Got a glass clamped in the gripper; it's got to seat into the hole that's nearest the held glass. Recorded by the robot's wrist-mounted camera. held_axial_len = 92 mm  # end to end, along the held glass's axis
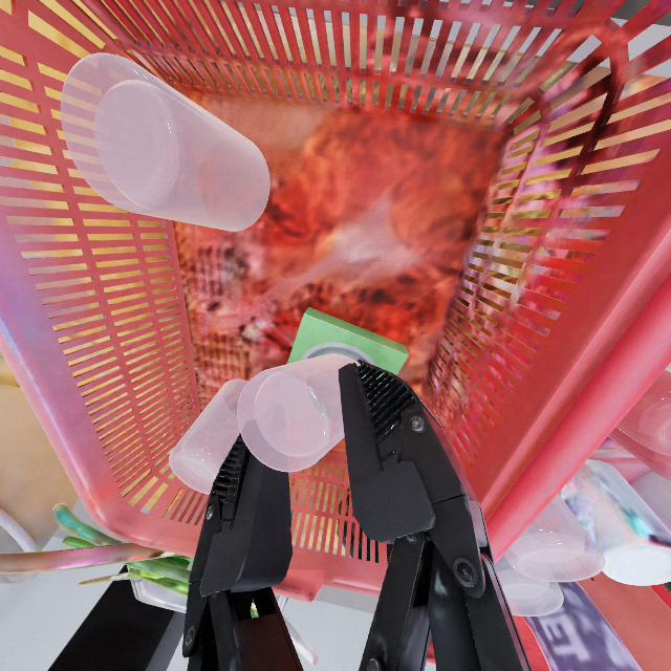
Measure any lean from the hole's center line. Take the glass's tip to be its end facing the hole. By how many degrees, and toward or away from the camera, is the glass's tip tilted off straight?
23.9 degrees, away from the camera.
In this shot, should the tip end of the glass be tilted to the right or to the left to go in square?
It should be tilted to the left.
